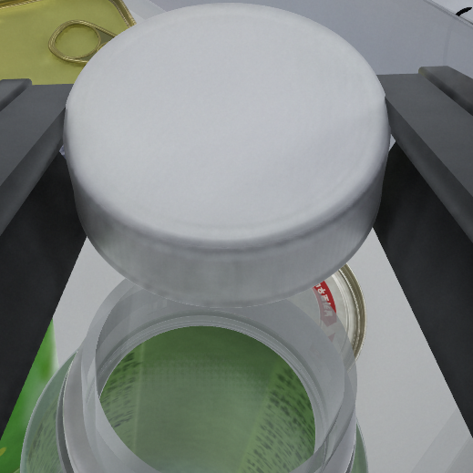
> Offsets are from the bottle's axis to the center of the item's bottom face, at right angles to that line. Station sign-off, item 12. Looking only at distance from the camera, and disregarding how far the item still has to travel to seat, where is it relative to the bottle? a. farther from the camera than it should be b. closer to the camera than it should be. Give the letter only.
a
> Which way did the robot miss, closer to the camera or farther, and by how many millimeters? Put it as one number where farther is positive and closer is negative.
+23 mm
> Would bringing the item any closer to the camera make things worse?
No
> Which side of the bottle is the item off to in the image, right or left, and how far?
Left, 4 mm
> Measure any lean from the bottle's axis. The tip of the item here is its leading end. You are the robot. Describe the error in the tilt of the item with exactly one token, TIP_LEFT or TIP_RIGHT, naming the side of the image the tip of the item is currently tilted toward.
TIP_RIGHT
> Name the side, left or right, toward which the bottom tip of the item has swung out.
right
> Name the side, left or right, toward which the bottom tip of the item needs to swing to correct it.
left
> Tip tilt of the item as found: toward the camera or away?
As found, the tip is tilted 3° away from the camera.
